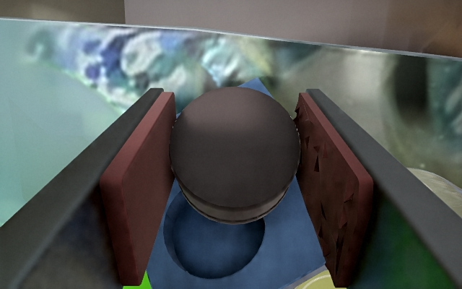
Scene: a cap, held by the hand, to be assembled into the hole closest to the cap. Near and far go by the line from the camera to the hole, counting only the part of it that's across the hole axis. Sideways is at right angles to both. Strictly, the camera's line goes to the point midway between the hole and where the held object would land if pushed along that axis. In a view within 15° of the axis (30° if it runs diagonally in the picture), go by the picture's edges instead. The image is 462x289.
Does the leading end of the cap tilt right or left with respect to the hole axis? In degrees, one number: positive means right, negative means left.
-3
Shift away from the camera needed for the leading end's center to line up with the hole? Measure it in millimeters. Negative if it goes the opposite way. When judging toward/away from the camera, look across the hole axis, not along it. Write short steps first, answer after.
Leading end at x=234, y=167, hole at x=213, y=223
Gap along the axis ≈ 18.2 mm
Pushed straight in, it lands at x=239, y=189
Its miss has a component of 20.8 px away from the camera
Scale that way ≈ 2.8 px/mm
Offset = 20.8 / 2.8 = 7.4 mm
=> -7.4
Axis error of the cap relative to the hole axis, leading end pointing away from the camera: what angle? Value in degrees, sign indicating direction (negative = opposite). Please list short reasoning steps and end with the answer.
Leading end at x=234, y=167
20 mm back along its center line: x=234, y=141
If it were straight, that would be at x=225, y=131
The difference has a component of 12.1 px towards the camera
At about 3.55 px/mm, that's 12.1 / 3.55 = 3.4 mm
Its rear end leans asin(3.4 / 20) = 10° that way, so its leading end points away from the camera
=> 10
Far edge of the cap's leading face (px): x=214, y=120
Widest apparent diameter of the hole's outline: 105 px
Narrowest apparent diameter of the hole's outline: 99 px
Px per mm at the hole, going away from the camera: 2.9
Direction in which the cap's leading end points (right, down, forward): [0.00, 0.38, 0.93]
